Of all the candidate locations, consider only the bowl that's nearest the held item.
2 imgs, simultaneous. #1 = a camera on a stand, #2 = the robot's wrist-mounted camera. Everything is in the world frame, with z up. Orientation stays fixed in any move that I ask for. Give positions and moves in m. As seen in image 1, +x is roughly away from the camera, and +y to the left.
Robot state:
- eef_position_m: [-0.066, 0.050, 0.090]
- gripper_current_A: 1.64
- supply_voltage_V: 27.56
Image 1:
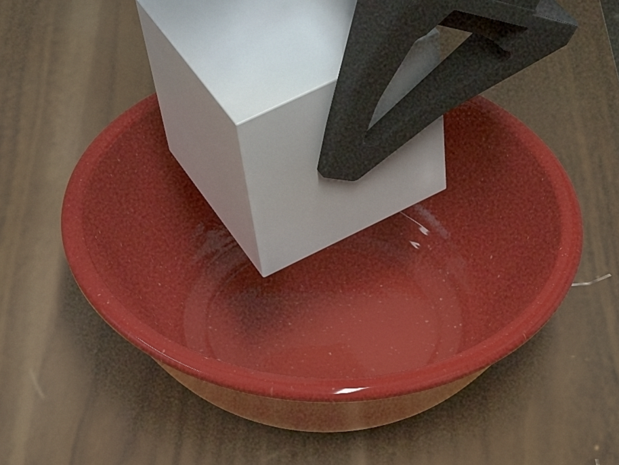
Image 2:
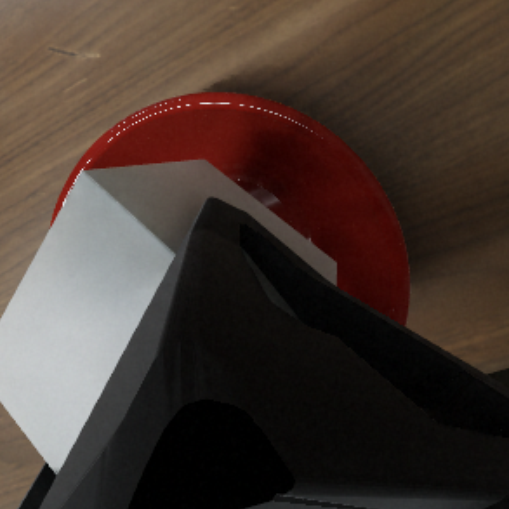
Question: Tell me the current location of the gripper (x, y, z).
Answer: [-0.066, 0.050, 0.090]
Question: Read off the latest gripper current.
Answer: 1.64 A
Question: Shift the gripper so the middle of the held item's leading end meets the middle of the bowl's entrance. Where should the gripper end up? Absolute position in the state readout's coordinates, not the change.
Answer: [-0.075, 0.043, 0.083]
